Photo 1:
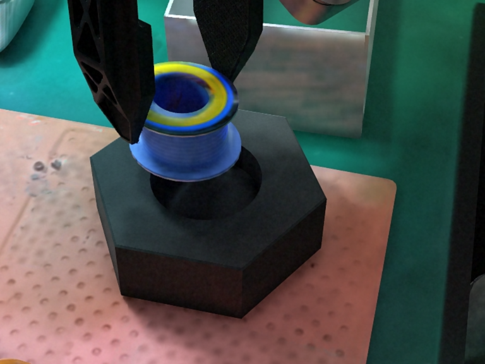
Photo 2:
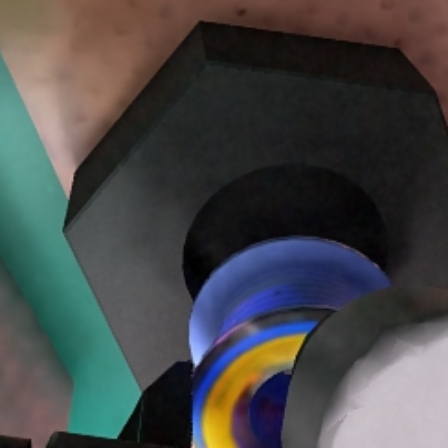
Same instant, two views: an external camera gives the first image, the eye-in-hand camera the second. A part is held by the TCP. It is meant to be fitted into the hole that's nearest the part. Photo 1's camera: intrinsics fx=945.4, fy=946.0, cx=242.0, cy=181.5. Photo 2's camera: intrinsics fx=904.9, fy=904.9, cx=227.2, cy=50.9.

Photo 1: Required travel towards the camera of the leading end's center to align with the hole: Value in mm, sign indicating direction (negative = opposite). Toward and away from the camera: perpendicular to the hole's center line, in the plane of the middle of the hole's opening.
5.0
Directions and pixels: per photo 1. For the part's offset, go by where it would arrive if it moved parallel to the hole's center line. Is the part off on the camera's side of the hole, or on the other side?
the other side
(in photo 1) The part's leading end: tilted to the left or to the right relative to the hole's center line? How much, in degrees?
left, 4.6 degrees
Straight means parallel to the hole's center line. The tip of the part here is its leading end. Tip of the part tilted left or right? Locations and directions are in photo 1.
Left
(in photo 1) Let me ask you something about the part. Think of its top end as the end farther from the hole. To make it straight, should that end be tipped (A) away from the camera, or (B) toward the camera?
B
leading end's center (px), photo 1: (185, 143)
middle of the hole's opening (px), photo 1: (206, 176)
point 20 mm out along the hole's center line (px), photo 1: (205, 139)
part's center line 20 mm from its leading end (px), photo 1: (188, 101)
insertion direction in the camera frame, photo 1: [-0.02, 0.68, 0.73]
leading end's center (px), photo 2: (296, 331)
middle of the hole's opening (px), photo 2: (286, 257)
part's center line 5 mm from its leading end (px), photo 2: (297, 345)
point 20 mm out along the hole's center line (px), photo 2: (300, 311)
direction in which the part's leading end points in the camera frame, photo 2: [0.04, -0.29, 0.96]
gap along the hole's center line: 13.3 mm
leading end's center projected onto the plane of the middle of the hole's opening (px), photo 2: (287, 294)
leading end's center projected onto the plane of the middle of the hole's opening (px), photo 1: (186, 168)
